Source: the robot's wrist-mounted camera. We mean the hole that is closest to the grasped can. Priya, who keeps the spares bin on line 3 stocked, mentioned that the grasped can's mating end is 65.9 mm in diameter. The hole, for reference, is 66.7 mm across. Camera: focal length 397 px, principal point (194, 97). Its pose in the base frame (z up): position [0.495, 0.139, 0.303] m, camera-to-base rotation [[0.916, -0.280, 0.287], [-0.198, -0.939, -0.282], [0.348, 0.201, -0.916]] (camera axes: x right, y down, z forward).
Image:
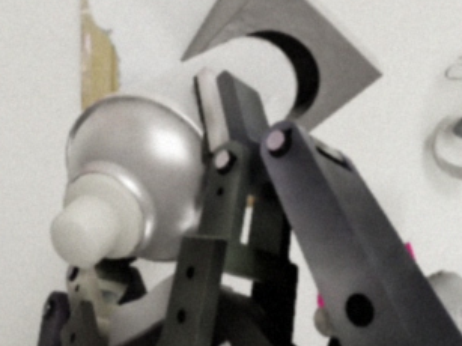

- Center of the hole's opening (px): (267, 79)
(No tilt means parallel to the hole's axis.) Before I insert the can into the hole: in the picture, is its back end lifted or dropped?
Lifted
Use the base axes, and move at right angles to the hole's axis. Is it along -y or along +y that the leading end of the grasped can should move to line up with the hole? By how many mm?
+y, 0.8 mm
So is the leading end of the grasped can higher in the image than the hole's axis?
No
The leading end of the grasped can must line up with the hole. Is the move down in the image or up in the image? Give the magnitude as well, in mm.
Up, 3.6 mm
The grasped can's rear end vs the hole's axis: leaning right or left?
Left
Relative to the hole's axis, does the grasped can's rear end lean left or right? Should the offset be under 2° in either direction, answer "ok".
Left
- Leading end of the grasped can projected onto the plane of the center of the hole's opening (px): (248, 82)
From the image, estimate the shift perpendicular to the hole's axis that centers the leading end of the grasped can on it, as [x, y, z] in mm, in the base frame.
[10.0, 0.8, 8.5]
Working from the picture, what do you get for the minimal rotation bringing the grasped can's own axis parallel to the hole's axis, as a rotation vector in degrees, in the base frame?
[3, 3, 3]
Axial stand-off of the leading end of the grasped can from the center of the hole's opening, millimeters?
Can't tell exactly from this far: about 0 to 21 mm. A closer look would help.
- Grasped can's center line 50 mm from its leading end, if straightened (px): (229, 112)
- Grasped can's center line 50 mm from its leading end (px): (224, 106)
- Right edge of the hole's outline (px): (319, 85)
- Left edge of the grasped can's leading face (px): (202, 79)
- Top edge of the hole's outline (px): (271, 30)
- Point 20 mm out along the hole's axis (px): (262, 89)
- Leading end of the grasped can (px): (247, 84)
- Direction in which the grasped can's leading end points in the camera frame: [0.38, -0.27, 0.88]
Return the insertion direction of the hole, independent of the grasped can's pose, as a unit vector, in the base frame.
[0.65, 0.00, -0.76]
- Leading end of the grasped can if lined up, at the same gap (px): (266, 81)
